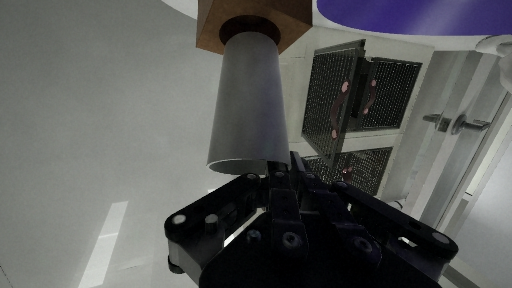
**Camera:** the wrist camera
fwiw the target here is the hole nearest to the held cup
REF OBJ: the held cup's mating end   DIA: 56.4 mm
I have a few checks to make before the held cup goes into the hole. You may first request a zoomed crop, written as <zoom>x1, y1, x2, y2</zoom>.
<zoom>110, 0, 340, 230</zoom>
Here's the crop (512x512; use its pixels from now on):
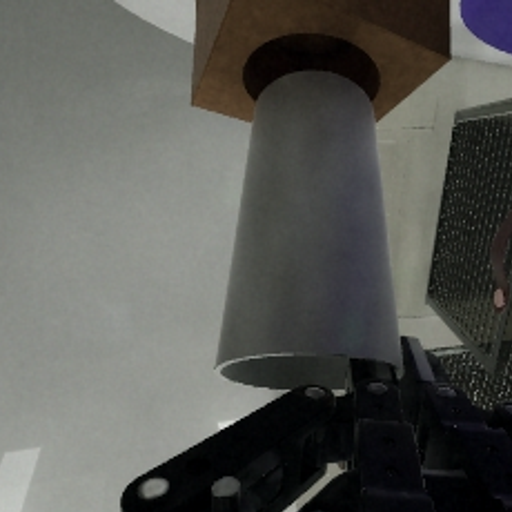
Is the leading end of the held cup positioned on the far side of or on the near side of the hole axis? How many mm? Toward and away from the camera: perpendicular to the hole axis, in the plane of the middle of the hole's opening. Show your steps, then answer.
Leading end at x=314, y=121, hole at x=311, y=85
Gap along the axis ≈ 11.9 mm
Pushed straight in, it lands at x=315, y=95
Its miss has a component of 10.6 px to the far side
Scale that way ≈ 1.47 px/mm
Offset = 10.6 / 1.47 = 7.2 mm
Final answer: 7.2 mm to the far side
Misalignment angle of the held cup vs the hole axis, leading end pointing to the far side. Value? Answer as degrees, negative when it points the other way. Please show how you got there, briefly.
If it were straight, the held cup would be seen about 59° from end-on
It's seen about 47° from end-on
Its tail end leans 59 - 47 = 12° to the near side, so its leading end points to the far side
Final answer: 12
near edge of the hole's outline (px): x=312, y=33
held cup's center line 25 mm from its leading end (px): x=313, y=169
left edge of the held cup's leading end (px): x=253, y=119
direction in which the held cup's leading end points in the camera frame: [0.01, -0.95, 0.32]
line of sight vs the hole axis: 55°
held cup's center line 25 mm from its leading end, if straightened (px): x=312, y=176
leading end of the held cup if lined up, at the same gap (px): x=310, y=111
